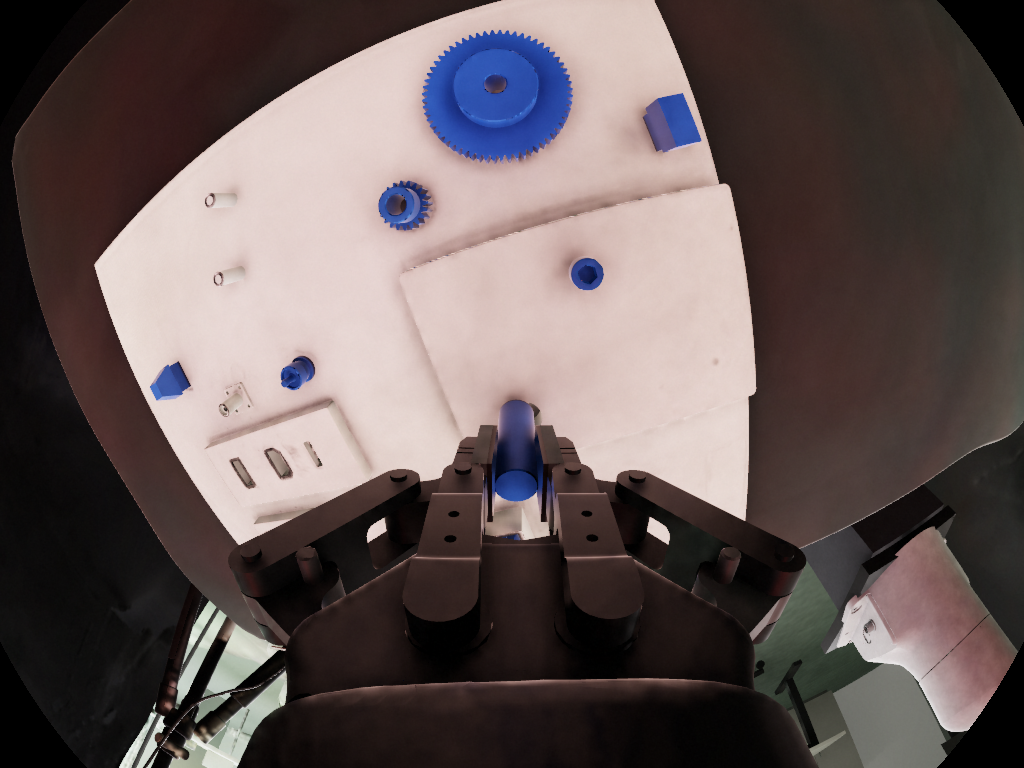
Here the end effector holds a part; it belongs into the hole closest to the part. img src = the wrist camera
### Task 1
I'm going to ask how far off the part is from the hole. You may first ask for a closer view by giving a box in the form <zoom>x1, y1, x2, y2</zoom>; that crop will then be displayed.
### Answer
<zoom>440, 340, 600, 500</zoom>
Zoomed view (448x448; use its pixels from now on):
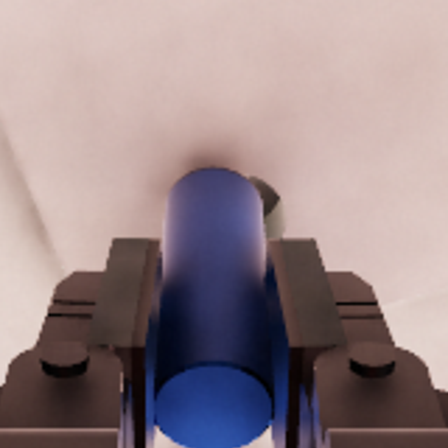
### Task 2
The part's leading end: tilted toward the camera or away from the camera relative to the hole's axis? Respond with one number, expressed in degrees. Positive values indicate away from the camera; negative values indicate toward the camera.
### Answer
-4
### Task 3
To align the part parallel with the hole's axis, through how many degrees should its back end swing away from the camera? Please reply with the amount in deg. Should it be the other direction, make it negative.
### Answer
-4
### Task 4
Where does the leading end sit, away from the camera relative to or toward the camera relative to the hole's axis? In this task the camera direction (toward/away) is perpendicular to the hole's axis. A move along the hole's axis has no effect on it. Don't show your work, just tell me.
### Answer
toward
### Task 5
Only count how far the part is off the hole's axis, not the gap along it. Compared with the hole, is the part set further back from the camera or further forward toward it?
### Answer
Further forward
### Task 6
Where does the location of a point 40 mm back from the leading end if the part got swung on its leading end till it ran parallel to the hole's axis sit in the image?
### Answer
(211, 347)
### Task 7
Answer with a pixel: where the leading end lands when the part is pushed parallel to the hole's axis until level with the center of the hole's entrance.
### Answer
(213, 201)
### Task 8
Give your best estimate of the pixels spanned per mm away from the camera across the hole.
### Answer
5.3
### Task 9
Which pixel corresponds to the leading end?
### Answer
(213, 207)
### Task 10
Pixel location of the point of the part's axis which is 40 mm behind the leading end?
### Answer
(213, 364)
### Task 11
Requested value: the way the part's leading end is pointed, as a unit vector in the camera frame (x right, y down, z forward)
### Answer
[0.01, -0.46, 0.89]
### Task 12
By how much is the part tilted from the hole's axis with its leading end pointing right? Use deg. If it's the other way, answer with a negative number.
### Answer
0
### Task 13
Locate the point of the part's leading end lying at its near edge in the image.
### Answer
(213, 165)
